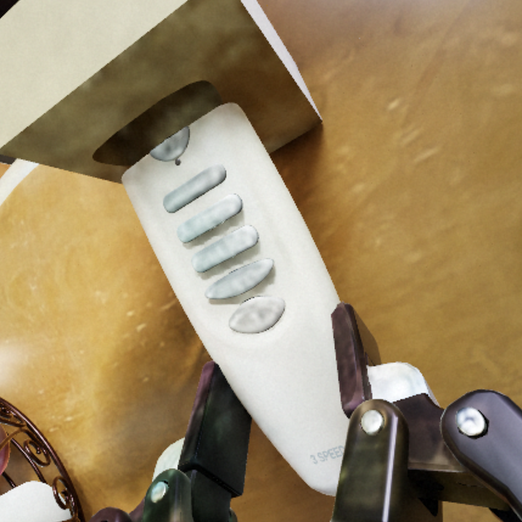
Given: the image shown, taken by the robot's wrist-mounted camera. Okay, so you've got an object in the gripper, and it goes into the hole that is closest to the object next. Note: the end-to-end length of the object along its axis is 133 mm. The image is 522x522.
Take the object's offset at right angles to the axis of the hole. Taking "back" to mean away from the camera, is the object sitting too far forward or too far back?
too far forward
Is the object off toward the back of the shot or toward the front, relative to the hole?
Toward the front
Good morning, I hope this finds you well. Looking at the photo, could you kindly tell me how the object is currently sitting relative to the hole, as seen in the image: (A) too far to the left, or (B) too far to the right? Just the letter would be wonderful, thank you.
B
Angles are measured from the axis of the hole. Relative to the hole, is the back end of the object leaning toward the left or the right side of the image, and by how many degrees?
Toward the right side, 5 degrees
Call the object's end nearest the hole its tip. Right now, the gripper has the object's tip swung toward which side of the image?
Left
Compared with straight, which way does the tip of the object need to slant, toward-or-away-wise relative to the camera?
Away from the camera
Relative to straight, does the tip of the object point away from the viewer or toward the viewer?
toward
